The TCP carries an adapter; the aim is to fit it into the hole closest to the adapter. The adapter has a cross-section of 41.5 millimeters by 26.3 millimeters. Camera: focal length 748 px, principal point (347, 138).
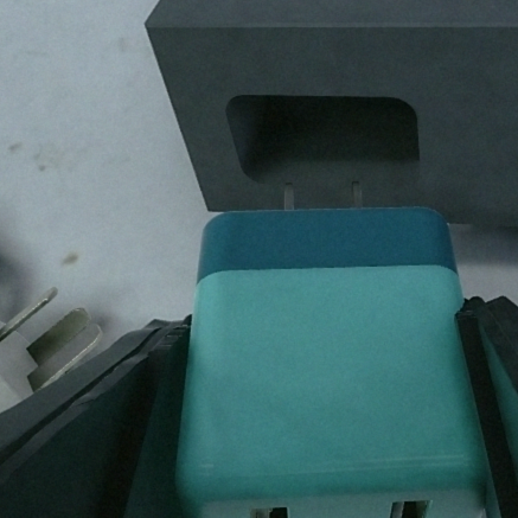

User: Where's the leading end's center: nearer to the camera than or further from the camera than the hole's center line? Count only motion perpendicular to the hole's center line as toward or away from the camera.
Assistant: Nearer
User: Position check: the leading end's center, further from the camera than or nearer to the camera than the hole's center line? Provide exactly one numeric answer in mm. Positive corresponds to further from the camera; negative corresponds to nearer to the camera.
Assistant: -9.7
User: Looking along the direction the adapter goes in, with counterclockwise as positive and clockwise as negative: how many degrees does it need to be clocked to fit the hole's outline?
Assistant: 8°
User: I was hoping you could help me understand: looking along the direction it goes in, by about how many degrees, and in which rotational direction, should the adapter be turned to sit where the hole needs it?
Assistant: 8° counterclockwise
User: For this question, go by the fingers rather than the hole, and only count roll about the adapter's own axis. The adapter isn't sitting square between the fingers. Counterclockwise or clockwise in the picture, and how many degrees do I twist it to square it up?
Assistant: Counterclockwise, 9°
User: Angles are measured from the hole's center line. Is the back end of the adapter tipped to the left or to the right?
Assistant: right
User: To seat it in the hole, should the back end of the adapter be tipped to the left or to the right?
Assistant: left
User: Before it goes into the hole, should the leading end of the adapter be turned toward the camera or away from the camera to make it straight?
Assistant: toward
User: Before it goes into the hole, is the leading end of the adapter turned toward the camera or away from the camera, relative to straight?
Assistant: away
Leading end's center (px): (322, 188)
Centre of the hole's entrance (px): (323, 143)
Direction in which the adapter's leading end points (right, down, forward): [-0.06, -0.67, 0.74]
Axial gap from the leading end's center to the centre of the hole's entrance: 22.0 mm
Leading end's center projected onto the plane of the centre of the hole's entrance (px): (341, 115)
